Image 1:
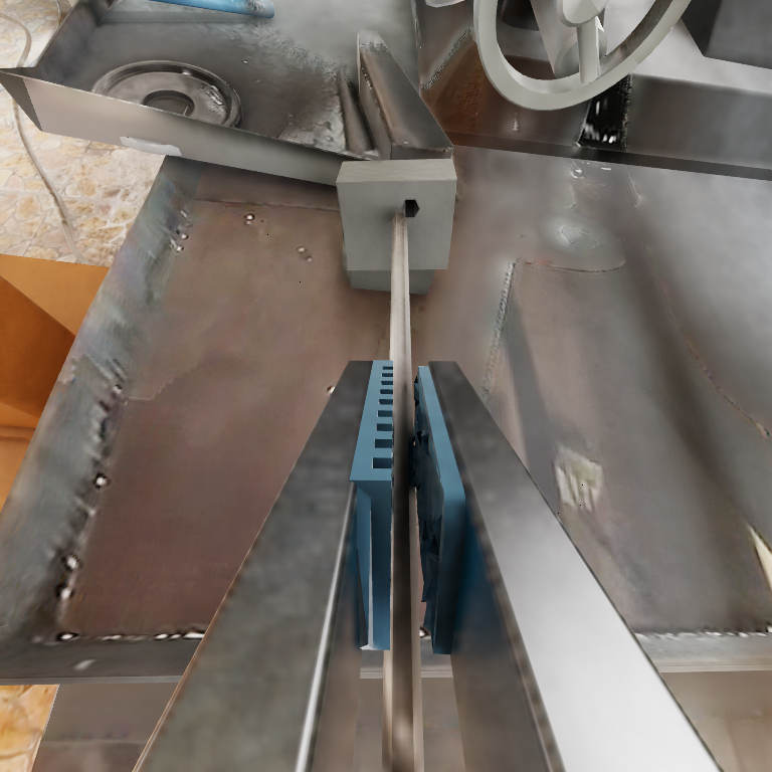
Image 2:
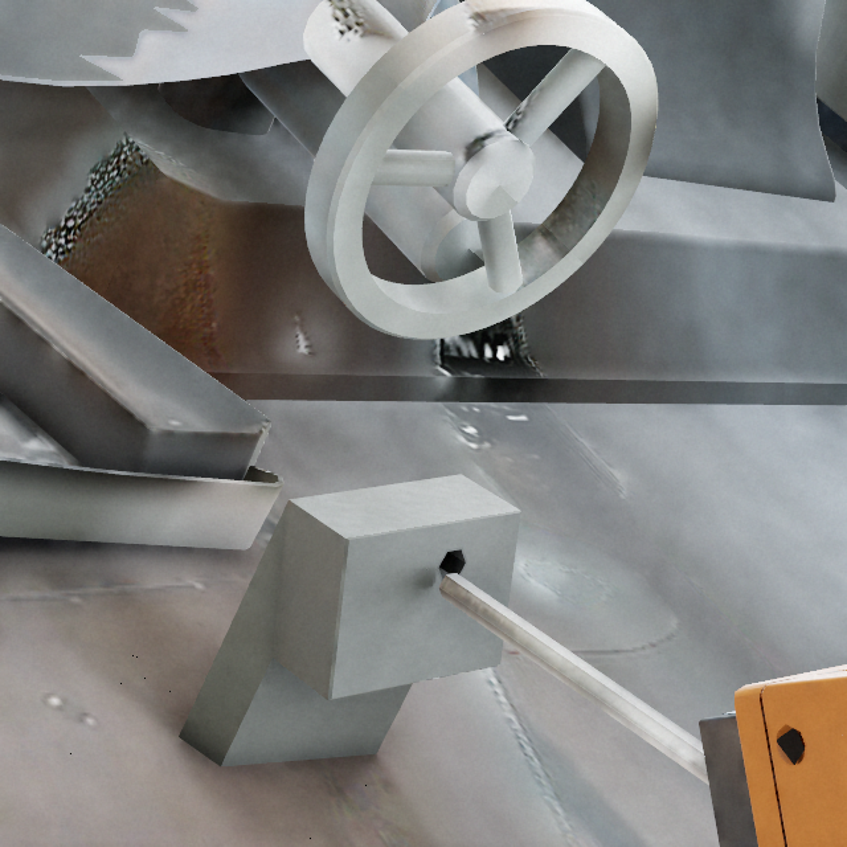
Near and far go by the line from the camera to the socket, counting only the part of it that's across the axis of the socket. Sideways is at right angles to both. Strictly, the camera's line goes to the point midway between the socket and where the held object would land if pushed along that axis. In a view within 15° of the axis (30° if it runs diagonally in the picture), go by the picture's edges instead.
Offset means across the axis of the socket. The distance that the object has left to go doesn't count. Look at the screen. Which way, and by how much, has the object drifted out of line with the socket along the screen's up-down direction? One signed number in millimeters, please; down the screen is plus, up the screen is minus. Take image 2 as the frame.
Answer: +3.8 mm

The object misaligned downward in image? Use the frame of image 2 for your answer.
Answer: Yes

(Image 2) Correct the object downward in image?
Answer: No

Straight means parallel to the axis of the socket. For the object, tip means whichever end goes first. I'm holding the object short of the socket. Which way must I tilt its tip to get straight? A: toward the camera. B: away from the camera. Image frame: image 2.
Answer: B

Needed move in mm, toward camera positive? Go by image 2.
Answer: -2.3 mm
